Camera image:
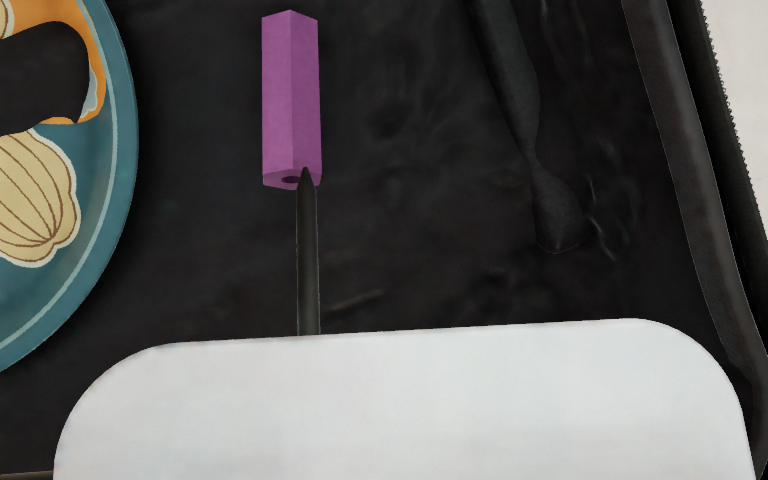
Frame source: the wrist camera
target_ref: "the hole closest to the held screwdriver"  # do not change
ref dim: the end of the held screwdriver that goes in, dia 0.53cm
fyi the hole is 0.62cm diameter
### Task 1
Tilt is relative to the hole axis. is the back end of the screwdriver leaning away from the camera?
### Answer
no

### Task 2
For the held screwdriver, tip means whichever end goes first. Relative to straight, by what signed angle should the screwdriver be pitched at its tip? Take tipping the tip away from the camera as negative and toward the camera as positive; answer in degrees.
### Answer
+10.6°
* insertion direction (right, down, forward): [-0.05, -0.97, 0.24]
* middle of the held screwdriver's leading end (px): (305, 168)
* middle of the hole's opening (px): (292, 179)

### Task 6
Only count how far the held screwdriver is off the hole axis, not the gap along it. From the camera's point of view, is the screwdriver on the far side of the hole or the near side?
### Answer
The near side

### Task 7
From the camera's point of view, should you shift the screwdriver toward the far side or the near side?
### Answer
The far side
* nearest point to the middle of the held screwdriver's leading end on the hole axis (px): (292, 180)
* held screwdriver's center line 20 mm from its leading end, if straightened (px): (307, 240)

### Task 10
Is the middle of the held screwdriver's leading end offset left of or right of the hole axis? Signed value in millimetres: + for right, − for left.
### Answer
3.7
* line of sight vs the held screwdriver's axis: 58.7 deg
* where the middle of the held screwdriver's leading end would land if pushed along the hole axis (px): (305, 167)
